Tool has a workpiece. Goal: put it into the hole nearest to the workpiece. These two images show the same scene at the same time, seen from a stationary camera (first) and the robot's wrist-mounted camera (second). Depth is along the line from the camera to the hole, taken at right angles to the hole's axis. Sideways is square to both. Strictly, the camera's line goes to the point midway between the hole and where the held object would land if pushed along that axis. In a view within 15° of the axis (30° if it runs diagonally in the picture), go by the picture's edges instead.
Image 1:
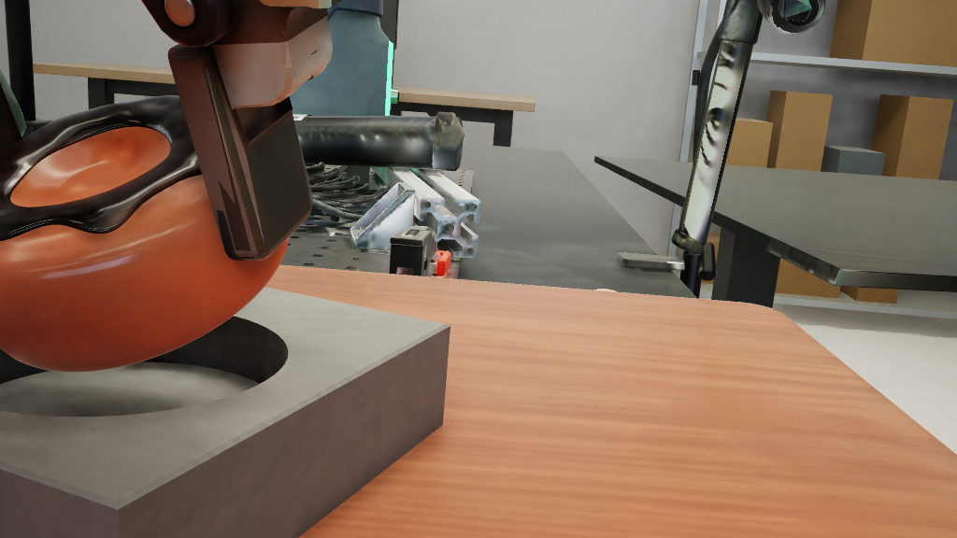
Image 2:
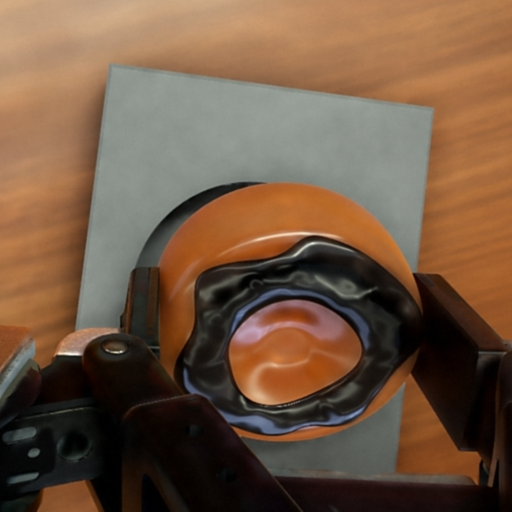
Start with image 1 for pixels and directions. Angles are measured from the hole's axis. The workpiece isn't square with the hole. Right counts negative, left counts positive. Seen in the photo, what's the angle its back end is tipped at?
21.6°
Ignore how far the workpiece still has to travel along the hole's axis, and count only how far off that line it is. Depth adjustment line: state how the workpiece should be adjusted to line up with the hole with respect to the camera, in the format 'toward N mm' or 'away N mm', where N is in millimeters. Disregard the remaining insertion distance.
toward 3 mm
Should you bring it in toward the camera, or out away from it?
In toward the camera
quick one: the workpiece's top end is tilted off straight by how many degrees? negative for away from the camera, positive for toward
+19.8°
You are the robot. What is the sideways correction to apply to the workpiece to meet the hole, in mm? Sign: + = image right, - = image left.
-5 mm
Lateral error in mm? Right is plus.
5 mm
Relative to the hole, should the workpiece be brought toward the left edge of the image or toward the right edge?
It should be brought toward the left edge.
